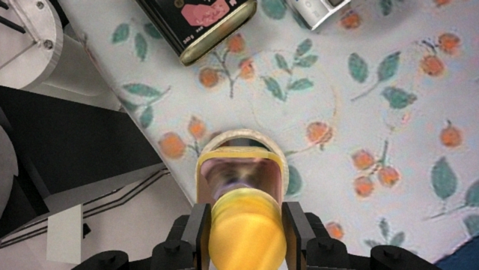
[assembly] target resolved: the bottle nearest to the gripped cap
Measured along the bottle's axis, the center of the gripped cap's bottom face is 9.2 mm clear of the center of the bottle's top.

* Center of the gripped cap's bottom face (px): (246, 221)
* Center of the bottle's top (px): (238, 216)
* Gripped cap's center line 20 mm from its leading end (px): (247, 247)
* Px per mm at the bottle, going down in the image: 2.1
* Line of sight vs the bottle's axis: 12°
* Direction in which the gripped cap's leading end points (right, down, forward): [0.00, -0.28, 0.96]
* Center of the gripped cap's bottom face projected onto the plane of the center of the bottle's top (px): (246, 216)
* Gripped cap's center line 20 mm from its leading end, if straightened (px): (247, 232)
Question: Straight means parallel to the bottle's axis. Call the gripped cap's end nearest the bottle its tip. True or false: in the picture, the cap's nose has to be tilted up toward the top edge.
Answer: False
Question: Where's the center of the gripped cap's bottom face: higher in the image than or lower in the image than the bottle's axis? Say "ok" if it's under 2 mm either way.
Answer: ok
